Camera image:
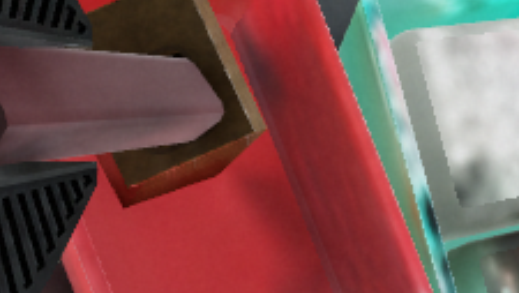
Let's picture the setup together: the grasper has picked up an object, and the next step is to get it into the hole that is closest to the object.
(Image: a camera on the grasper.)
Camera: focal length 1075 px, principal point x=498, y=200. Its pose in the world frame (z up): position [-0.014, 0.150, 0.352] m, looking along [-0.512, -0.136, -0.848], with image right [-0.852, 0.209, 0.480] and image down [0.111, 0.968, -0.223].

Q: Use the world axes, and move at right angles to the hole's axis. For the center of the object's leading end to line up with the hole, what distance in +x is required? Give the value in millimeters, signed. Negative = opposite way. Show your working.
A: Move right ≈ -5.7 mm, along [-0.87, 0.20, 0.44]
Move down in the image ≈ -0.1 mm, along [0.05, 0.95, -0.32]
x: -5.7 × -0.87 + -0.1 × 0.05 = 5.0 mm
So: 5.0

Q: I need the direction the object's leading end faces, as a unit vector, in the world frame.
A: [-0.58, -0.22, -0.79]

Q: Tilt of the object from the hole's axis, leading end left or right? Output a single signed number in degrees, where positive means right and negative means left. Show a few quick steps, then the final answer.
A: Leading end at x=184, y=100
50 mm back along its center line: x=104, y=102
If it were straight, that would be at x=129, y=104
The difference has a component of 25.1 px left
At about 4.58 px/mm, that's 25.1 / 4.58 = 5.5 mm
Its tail end leans asin(5.5 / 50) = 6° that way, so its leading end points right
So: 6

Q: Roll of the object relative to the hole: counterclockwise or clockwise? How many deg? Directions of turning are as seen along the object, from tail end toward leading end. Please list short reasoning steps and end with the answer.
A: Across its leading end, its midline runs from x=163, y=70 to x=206, y=130
Matched to the hole, that would run from x=169, y=66 to x=199, y=134
So it's rolled about 12° counterclockwise
So: counterclockwise, 12°

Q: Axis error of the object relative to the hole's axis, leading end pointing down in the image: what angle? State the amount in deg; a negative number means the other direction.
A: 1

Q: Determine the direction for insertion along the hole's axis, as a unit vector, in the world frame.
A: [-0.48, -0.25, -0.84]

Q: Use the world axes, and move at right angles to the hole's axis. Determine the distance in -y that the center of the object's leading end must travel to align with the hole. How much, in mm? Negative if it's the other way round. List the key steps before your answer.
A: Move right ≈ -5.7 mm, along [-0.87, 0.20, 0.44]
Move down in the image ≈ -0.1 mm, along [0.05, 0.95, -0.32]
y: -5.7 × 0.2 + -0.1 × 0.95 = -1.2 mm
So: 1.2

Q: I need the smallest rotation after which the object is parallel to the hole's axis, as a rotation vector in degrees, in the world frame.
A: [-1, -6, 2]

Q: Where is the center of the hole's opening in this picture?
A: x=165, y=100

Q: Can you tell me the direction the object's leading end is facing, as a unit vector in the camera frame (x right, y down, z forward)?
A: [0.07, -0.10, 0.99]

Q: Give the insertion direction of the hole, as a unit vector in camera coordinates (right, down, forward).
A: [-0.04, -0.11, 0.99]

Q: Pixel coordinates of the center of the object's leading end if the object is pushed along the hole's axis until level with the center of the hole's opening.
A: x=187, y=100
